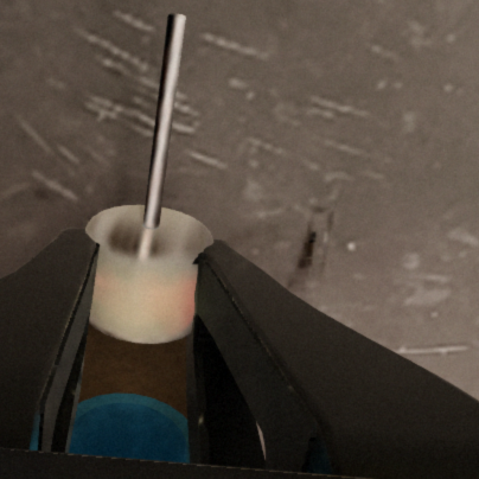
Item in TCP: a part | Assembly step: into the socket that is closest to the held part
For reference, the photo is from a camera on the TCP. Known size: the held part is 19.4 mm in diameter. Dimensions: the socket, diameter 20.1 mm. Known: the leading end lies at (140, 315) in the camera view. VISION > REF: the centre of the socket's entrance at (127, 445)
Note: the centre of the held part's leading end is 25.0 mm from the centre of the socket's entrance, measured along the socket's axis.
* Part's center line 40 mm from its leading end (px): (170, 64)
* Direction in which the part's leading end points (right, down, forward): [-0.12, 0.95, 0.30]
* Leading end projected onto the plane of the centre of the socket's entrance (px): (125, 437)
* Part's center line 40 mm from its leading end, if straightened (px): (169, 74)
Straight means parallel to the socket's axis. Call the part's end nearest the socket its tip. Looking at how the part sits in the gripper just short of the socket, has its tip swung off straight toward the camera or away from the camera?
Its tip has swung 7° toward the camera.
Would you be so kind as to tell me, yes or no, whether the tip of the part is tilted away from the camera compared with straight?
No
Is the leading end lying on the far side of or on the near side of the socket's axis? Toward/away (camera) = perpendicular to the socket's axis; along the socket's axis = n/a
Far side
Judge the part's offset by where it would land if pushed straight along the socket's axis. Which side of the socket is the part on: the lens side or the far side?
the far side
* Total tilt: 7°
